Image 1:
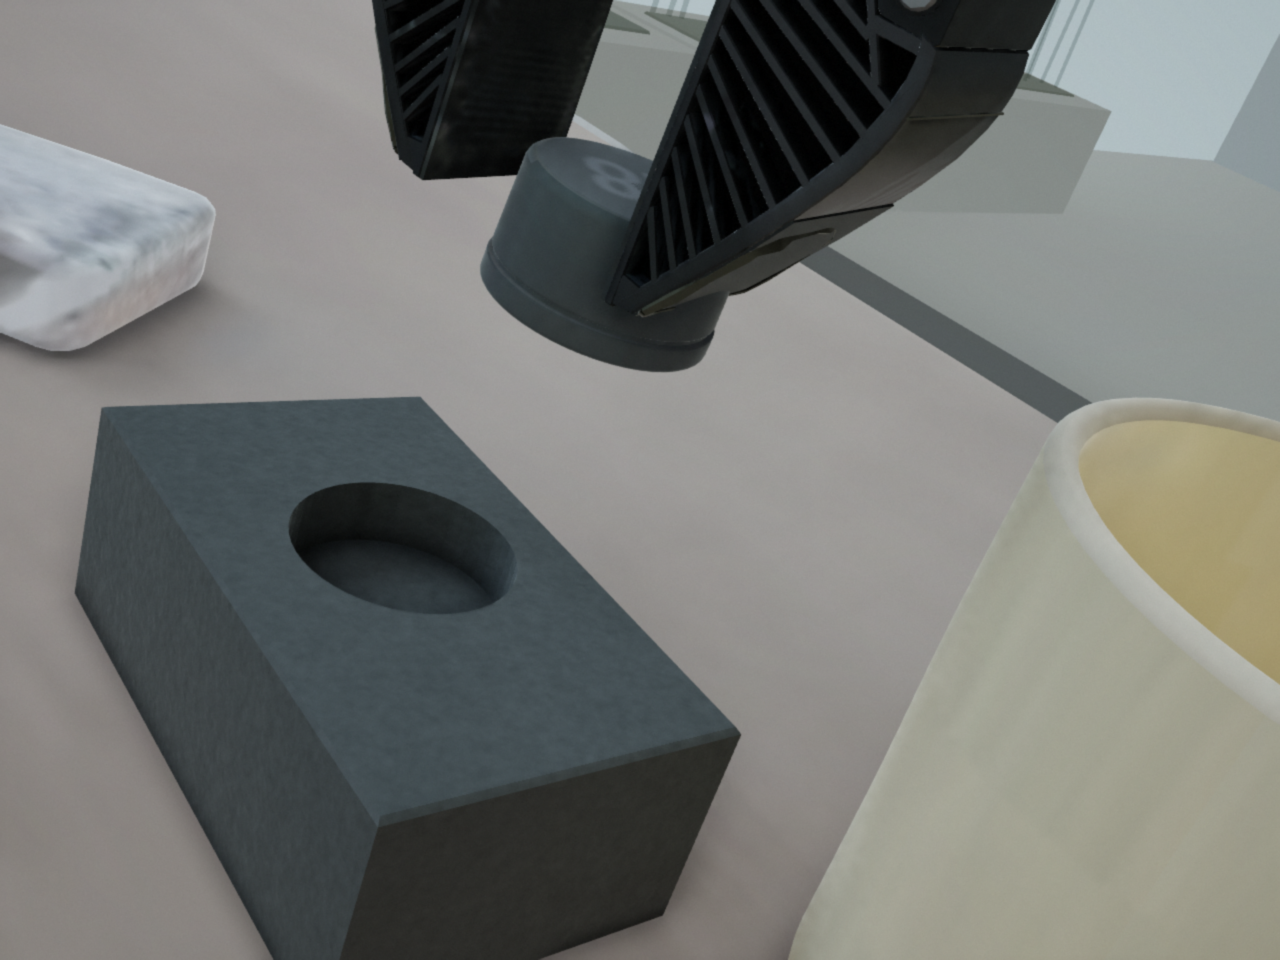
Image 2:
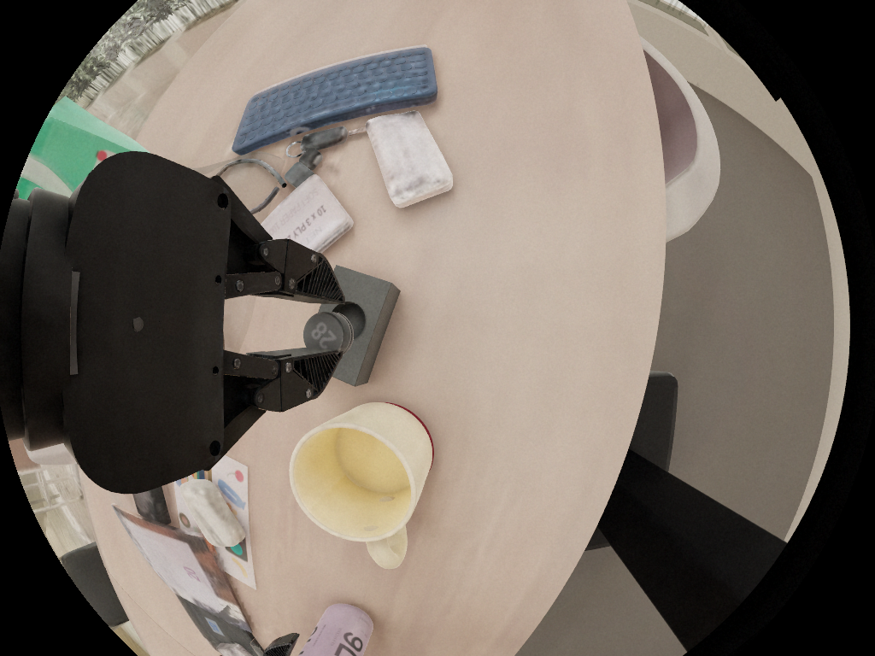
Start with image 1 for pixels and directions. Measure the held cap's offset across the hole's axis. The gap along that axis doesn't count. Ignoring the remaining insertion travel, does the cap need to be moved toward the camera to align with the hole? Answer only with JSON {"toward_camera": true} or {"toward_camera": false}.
{"toward_camera": false}
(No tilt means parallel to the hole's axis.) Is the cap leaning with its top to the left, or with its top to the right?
Top to the right
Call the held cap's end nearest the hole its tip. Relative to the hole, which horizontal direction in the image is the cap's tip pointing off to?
Left
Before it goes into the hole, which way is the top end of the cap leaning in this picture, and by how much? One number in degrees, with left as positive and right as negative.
-4°
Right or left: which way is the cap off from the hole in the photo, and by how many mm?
Right, 15 mm
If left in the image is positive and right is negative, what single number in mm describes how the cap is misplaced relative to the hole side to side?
-15 mm
